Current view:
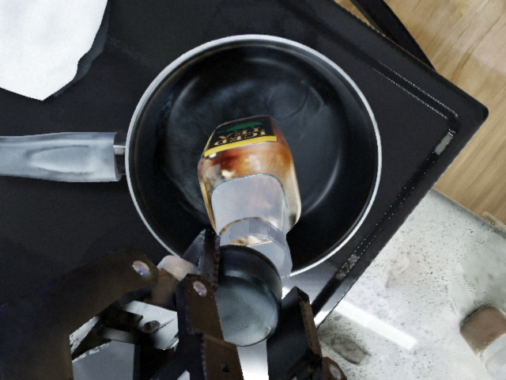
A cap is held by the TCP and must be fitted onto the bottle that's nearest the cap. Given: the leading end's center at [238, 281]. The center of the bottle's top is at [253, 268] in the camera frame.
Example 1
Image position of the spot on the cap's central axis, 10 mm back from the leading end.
[235, 297]

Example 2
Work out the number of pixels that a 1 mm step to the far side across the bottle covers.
2.0

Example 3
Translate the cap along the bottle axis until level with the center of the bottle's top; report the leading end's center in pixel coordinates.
[238, 275]

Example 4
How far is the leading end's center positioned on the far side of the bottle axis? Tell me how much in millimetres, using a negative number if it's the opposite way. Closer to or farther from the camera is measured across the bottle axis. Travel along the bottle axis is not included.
3.8

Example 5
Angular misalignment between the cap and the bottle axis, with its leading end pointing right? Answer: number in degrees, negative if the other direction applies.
5

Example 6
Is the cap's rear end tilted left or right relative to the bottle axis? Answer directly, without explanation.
left

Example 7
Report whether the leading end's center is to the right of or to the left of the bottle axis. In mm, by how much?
6.2 mm left

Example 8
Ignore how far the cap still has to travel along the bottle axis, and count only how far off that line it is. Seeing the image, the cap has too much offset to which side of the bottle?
The left

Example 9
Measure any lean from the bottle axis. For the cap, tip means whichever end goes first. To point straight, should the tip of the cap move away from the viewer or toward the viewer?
away

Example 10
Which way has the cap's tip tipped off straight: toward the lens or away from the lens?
Toward the lens, by 6°.

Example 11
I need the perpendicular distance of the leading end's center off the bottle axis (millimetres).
7.3
